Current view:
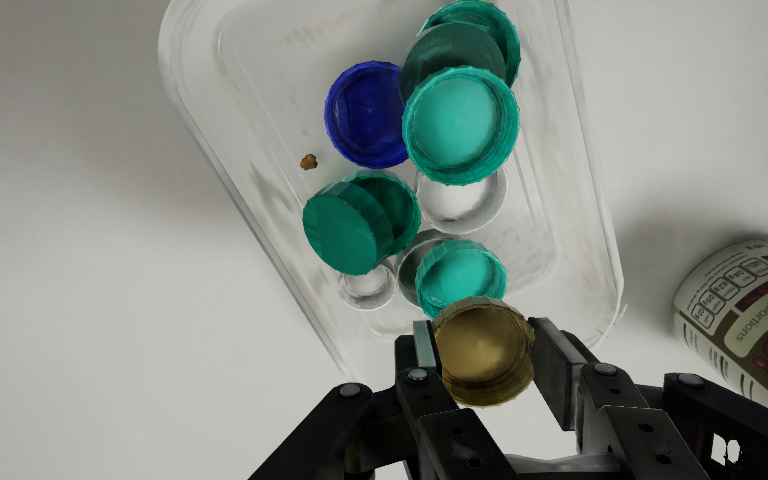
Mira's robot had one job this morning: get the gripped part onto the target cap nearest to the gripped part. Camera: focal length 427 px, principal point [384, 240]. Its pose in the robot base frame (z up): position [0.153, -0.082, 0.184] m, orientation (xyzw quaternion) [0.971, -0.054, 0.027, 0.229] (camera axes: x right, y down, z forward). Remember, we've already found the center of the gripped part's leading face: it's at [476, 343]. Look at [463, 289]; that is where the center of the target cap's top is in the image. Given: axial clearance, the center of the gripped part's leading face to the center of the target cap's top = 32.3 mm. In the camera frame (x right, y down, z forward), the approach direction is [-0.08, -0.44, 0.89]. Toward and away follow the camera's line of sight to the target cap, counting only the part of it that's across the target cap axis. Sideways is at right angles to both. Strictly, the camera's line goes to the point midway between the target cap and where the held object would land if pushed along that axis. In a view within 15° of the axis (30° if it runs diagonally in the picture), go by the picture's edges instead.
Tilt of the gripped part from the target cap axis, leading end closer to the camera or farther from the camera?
Farther
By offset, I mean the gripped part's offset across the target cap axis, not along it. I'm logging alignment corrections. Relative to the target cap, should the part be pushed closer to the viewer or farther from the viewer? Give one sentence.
It should be pushed closer to the viewer.
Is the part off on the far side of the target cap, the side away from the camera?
Yes
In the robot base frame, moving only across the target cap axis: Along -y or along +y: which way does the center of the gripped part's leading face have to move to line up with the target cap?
+y
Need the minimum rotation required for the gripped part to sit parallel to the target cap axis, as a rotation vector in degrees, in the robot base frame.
[15, 4, 0]
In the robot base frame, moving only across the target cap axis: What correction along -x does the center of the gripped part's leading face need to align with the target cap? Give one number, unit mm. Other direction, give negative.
-3
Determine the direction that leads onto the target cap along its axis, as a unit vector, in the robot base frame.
[0.00, 0.00, -1.00]
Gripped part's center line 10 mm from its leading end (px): [482, 356]
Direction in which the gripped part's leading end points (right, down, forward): [0.02, -0.21, 0.98]
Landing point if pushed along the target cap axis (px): [457, 295]
